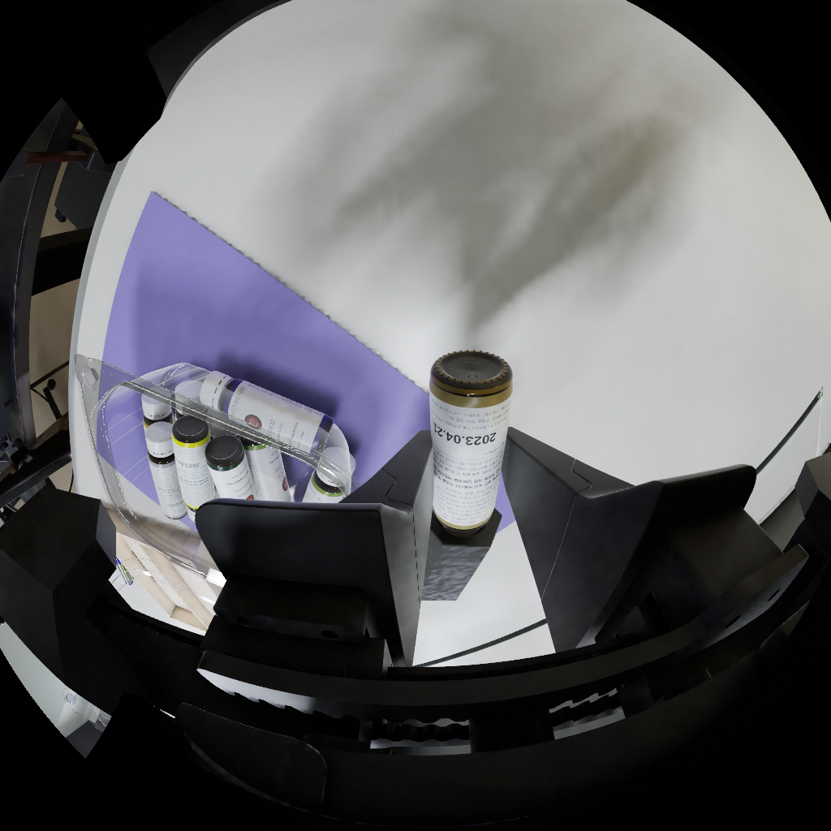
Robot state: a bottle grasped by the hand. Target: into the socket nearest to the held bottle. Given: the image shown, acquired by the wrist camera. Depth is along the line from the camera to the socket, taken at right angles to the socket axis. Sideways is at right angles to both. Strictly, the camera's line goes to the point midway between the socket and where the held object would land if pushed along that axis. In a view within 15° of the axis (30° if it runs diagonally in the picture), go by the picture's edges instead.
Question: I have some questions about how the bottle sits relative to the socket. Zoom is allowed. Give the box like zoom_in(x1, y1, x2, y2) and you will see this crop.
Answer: zoom_in(320, 320, 690, 690)
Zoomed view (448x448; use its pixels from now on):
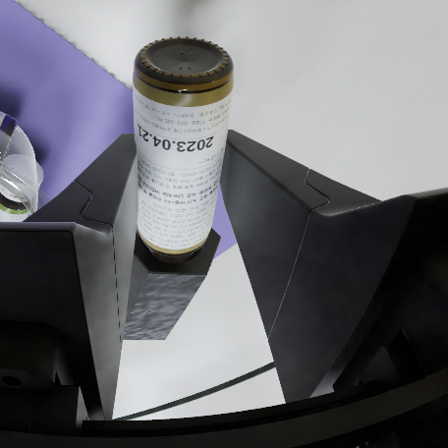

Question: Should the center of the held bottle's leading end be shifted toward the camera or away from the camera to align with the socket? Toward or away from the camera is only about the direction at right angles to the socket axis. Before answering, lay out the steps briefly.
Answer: Leading end at (172, 243), socket at (170, 234)
Gap along the axis ≈ 5.0 mm
Pushed straight in, it lands at (168, 252)
Its miss has a component of 18.2 px toward the camera
Scale that way ≈ 1.99 px/mm
Offset = 18.2 / 1.99 = 9.1 mm
Final answer: away

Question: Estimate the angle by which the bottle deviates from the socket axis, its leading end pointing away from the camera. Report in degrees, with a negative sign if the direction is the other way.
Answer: 10

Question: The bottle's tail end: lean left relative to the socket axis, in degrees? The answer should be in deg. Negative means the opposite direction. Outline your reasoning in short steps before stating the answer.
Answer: Leading end at (172, 243)
50 mm back along its center line: (180, 125)
If it were straight, that would be at (225, 119)
The difference has a component of 38.7 px left
At about 3.83 px/mm, that's 38.7 / 3.83 = 10.1 mm
Its tail end leans asin(10.1 / 50) = 12° that way, so its leading end points right
Final answer: 12

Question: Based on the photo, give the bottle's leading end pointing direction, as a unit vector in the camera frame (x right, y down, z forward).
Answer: [0.05, 0.81, 0.58]

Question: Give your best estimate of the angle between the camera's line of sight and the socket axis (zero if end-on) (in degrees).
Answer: 46°

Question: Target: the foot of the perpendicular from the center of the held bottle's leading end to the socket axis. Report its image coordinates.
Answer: (174, 224)
